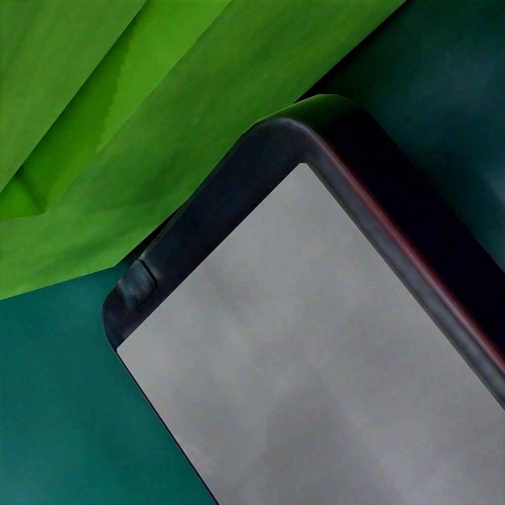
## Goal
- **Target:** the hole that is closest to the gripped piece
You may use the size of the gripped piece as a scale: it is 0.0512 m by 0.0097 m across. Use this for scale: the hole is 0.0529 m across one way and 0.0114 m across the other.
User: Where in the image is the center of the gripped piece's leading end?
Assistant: (186, 214)

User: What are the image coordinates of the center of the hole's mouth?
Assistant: (111, 98)

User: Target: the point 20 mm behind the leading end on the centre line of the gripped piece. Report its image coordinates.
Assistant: (276, 336)

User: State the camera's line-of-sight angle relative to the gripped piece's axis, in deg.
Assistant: 73

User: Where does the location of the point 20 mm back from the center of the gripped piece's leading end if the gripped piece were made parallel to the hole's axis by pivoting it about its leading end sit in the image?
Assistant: (268, 341)

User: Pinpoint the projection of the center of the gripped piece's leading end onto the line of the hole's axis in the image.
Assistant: (179, 203)

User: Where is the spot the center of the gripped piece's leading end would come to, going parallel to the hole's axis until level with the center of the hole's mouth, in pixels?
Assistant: (124, 118)

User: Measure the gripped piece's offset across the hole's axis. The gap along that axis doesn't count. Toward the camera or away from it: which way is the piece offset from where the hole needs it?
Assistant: Away

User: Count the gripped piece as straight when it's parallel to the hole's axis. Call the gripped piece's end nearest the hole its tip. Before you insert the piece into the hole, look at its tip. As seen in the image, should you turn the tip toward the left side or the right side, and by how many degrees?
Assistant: The right side, 3 degrees

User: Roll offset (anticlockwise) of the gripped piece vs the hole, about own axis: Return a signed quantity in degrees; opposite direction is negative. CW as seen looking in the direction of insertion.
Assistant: 8

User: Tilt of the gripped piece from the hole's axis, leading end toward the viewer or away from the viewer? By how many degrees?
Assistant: 2 degrees away

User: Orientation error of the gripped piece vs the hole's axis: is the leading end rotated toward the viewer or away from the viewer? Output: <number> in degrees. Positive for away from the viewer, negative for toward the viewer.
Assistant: 2
